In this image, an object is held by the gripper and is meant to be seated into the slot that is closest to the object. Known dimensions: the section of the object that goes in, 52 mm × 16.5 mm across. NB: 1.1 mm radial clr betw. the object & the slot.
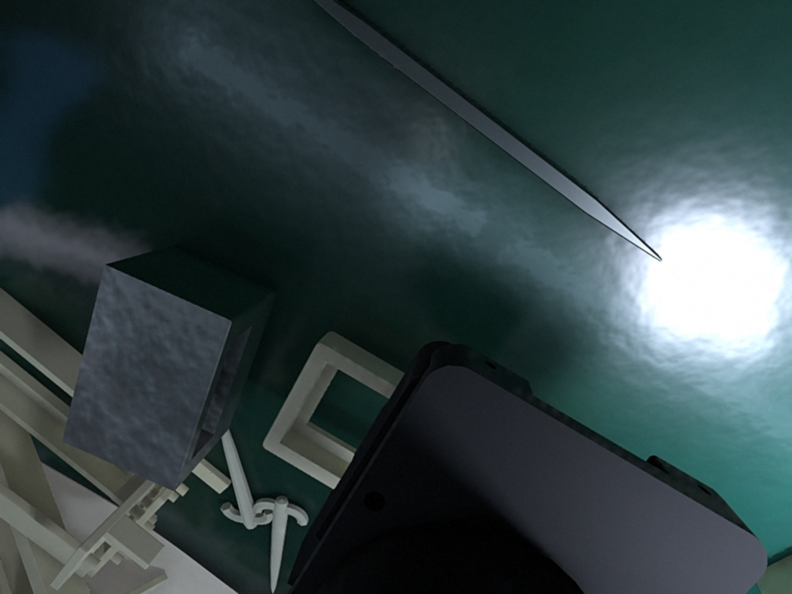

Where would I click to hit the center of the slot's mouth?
(221, 392)
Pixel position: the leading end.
(295, 387)
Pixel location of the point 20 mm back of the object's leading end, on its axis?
(337, 412)
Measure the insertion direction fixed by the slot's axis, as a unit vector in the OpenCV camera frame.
[-0.91, -0.40, 0.01]
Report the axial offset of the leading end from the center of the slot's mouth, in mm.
24.5
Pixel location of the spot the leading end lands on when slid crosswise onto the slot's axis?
(279, 417)
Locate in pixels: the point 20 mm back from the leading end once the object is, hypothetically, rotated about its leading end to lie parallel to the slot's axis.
(340, 407)
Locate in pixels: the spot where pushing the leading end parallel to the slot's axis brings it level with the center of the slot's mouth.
(240, 362)
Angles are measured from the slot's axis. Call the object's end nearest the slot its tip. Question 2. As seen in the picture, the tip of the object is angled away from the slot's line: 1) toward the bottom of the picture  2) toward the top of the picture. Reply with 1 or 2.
2
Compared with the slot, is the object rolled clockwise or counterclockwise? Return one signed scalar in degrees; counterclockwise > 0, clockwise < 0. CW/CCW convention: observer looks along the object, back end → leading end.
-3
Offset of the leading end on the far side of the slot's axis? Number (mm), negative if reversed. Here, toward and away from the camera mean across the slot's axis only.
4.2
